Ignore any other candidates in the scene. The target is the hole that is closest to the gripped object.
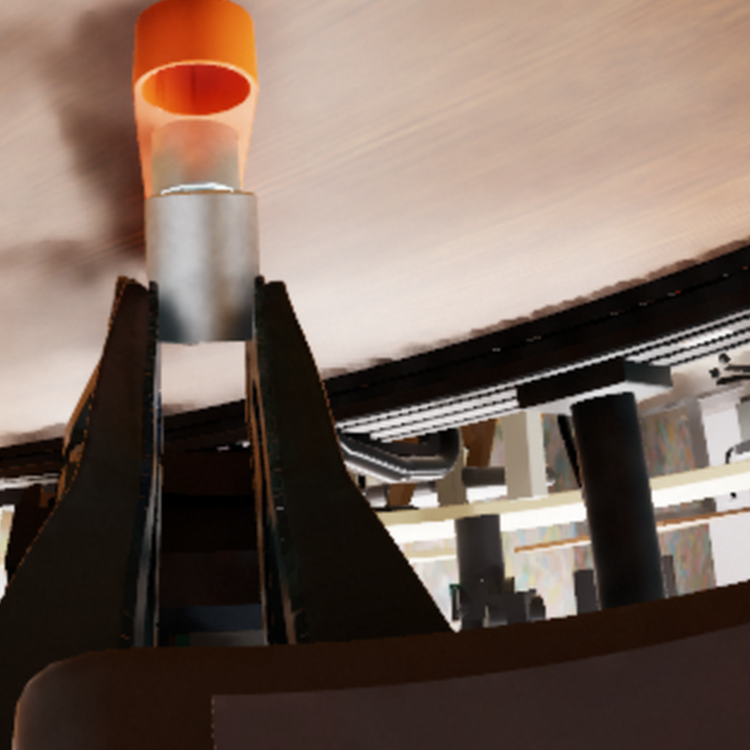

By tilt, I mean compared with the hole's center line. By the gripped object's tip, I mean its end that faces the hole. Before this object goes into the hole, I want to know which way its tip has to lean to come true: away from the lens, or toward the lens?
Away from the lens
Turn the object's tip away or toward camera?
away
